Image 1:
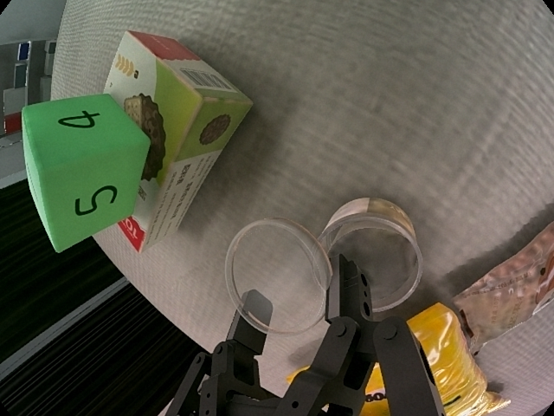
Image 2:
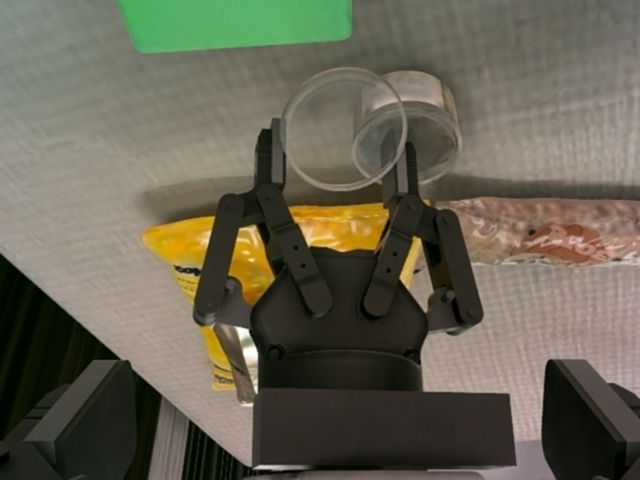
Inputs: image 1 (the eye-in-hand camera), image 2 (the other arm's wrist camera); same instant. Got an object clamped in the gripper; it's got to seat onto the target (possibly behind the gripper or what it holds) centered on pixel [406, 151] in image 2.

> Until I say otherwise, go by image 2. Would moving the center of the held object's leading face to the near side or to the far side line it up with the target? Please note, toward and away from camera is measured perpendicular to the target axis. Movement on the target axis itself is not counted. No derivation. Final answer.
far side

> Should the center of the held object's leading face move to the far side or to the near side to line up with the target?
far side

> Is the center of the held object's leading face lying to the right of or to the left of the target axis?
left
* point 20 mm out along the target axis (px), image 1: (359, 298)
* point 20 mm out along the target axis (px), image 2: (409, 178)

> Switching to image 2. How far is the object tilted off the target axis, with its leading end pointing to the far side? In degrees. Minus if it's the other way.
20.2
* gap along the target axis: 12.1 mm
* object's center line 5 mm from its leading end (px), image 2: (344, 133)
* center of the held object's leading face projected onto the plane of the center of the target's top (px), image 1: (285, 265)
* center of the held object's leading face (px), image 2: (343, 129)
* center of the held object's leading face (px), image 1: (276, 278)
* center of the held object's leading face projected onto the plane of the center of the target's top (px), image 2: (343, 112)
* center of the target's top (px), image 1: (364, 271)
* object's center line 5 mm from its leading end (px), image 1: (270, 280)

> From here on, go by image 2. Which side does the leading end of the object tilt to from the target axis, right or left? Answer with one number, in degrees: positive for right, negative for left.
-9.9
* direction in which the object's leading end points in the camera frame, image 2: [-0.13, -0.51, 0.85]
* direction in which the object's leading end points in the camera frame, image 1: [0.54, 0.02, 0.84]
